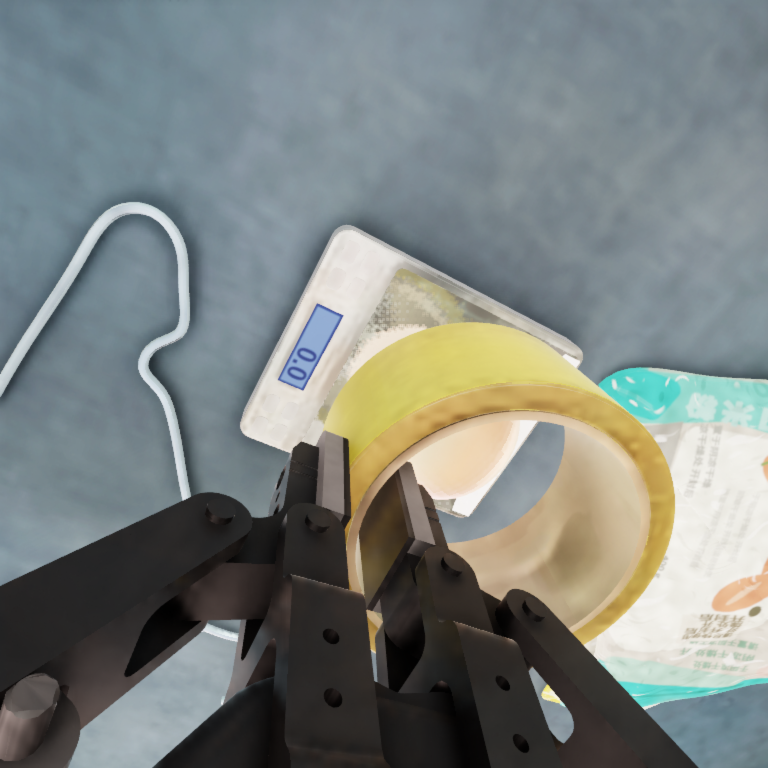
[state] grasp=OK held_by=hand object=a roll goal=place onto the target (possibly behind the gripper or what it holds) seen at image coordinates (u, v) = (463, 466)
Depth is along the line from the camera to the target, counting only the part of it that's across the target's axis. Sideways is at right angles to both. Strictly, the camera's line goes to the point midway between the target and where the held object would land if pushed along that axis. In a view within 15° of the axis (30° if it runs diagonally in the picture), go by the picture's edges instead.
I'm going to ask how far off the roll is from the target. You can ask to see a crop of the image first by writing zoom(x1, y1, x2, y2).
zoom(240, 240, 700, 700)
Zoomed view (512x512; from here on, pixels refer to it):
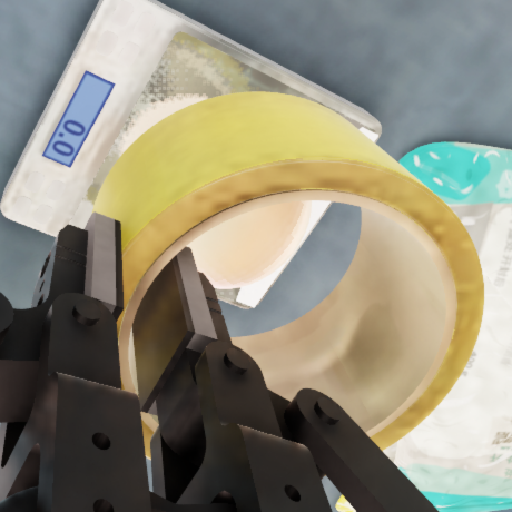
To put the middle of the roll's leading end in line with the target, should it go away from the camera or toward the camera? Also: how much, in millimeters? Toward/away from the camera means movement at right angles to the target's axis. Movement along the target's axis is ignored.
away, 6.4 mm
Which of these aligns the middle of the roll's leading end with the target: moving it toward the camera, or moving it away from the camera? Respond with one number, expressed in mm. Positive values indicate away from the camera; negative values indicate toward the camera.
+6.4
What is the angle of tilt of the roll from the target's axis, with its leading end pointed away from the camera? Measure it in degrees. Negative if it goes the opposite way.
+1
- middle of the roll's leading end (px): [242, 239]
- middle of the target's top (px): [249, 251]
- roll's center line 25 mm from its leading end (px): [262, 282]
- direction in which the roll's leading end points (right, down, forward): [-0.10, -0.39, 0.92]
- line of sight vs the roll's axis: 33°
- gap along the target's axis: 1.0 mm
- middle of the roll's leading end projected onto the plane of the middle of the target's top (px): [242, 237]
